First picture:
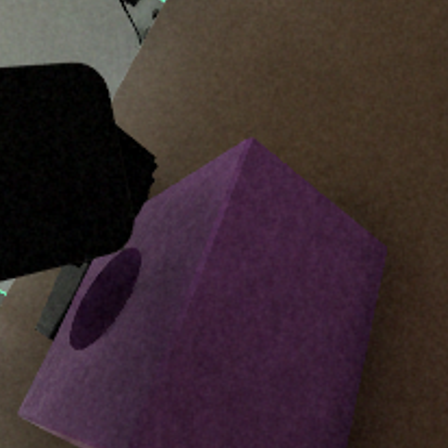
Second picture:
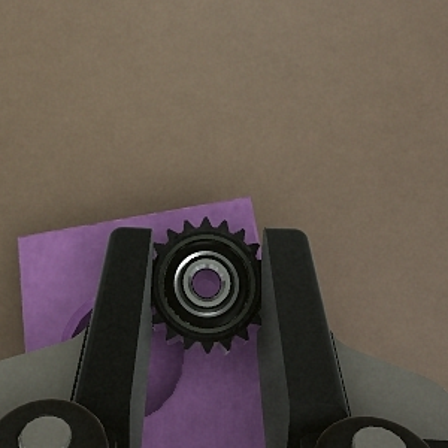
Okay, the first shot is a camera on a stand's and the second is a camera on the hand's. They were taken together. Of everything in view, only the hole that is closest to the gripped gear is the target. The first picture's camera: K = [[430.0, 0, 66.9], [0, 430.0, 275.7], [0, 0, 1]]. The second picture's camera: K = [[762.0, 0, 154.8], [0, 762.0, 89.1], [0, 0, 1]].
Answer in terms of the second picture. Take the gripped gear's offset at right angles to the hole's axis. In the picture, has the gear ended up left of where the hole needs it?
No

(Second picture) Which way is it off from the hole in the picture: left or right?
Right

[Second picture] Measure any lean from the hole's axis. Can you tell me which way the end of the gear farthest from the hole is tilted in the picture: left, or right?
Right

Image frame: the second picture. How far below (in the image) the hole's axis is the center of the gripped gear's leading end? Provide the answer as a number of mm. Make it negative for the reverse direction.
-8
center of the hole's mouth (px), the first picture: (103, 297)
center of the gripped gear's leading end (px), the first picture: (114, 213)
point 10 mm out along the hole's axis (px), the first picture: (58, 269)
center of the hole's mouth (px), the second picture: (120, 353)
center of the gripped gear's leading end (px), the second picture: (205, 293)
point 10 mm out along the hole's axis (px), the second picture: (110, 348)
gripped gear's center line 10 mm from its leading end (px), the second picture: (206, 283)
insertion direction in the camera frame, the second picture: [0.12, 0.40, 0.91]
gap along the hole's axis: 10 mm
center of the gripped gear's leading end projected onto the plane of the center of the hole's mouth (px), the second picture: (208, 302)
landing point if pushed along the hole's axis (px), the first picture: (166, 249)
